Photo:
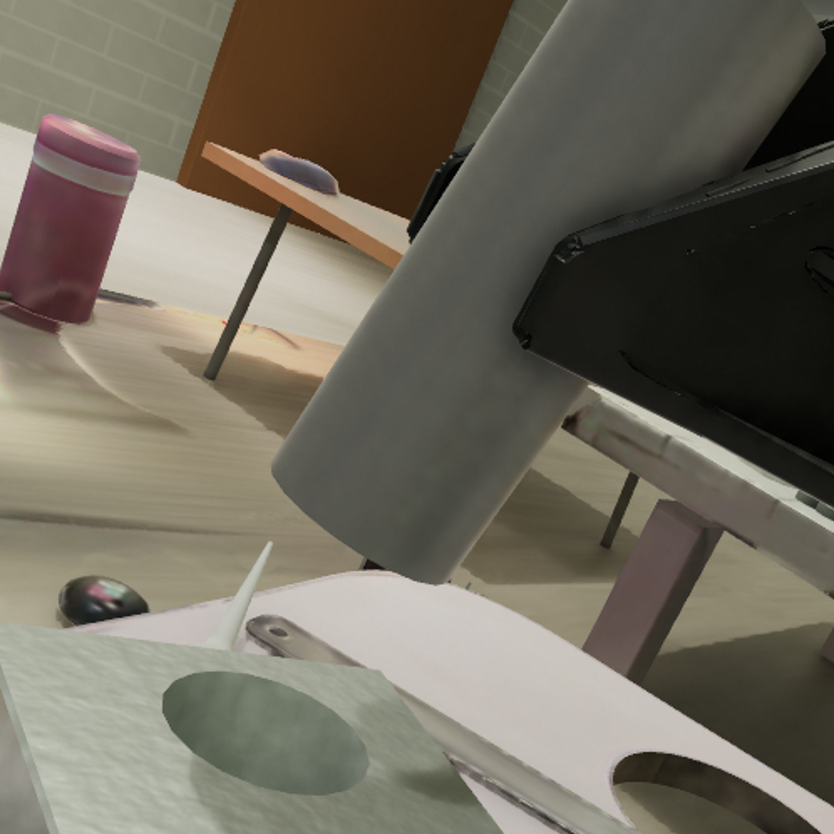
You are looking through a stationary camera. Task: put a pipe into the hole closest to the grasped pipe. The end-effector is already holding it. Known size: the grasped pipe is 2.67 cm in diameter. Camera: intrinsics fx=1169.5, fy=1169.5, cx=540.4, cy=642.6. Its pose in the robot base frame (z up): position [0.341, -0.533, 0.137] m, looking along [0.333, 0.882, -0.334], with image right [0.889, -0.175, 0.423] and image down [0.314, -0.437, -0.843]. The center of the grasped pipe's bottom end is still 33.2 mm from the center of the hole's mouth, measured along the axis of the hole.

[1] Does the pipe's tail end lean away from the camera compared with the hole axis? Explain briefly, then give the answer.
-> If it were straight, the pipe would be seen about 72° from end-on
It's seen about 75° from end-on
Its tail end leans 75 - 72 = 3° away from the camera, so its lower end points towards the camera
So: yes
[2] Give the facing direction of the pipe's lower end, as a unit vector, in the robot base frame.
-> [-0.19, -0.01, -0.98]
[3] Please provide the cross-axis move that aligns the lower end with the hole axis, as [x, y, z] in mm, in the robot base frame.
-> [-0.6, 0.1, 0.0]
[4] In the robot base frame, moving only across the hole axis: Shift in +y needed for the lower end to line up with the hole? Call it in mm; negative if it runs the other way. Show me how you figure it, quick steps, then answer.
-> Move right ≈ -0.6 mm, along [0.99, -0.17, 0.00]
Move away from the camera ≈ 0.0 mm, along [0.17, 0.99, 0.00]
y: -0.6 × -0.17 + 0.0 × 0.99 = 0.1 mm
So: 0.1
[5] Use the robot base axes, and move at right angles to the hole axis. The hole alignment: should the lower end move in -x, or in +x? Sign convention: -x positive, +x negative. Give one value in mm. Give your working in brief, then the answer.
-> Move right ≈ -0.6 mm, along [0.99, -0.17, 0.00]
Move away from the camera ≈ 0.0 mm, along [0.17, 0.99, 0.00]
x: -0.6 × 0.99 + 0.0 × 0.17 = -0.6 mm
So: 0.6
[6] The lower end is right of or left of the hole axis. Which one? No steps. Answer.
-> right
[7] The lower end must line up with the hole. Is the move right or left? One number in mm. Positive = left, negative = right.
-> 0.6
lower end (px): (362, 520)
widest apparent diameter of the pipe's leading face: 212 px
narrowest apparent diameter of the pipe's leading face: 54 px
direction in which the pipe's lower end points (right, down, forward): [-0.58, 0.77, 0.26]
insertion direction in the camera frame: [-0.42, 0.84, 0.33]
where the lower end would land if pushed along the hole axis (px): (273, 731)
